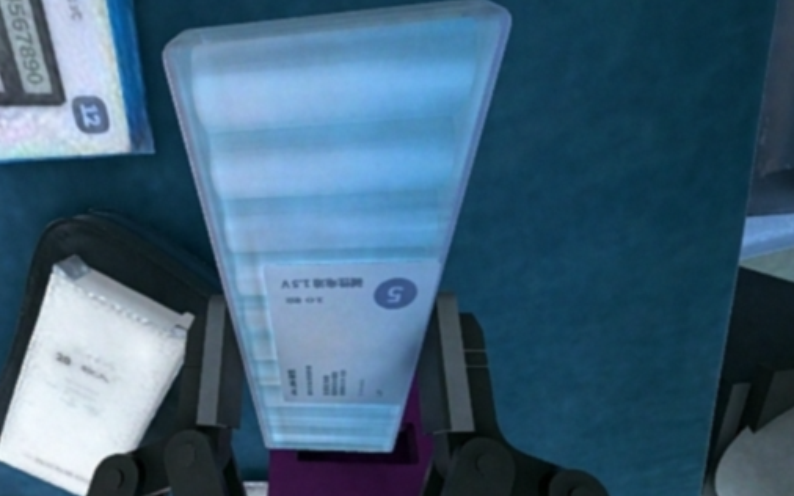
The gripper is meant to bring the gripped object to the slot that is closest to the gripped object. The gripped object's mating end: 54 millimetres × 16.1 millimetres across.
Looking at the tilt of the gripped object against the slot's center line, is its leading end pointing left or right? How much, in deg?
1° right
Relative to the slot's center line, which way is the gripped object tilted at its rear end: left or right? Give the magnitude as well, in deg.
1° left
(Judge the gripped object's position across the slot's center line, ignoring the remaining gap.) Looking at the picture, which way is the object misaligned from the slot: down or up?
Down
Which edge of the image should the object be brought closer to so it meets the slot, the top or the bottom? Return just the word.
top
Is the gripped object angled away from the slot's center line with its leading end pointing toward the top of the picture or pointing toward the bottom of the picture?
Down
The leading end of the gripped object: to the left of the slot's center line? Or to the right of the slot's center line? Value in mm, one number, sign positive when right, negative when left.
-14.0
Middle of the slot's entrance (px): (355, 441)
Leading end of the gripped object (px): (327, 434)
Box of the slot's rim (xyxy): [295, 419, 419, 465]
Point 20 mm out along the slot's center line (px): (359, 430)
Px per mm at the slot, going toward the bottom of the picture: 2.1
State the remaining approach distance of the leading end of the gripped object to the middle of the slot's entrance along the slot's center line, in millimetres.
Can't tell exactly from nearly end-on: about 14 to 35 mm. A side view would help.
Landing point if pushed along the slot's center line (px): (326, 445)
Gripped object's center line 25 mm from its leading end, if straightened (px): (329, 418)
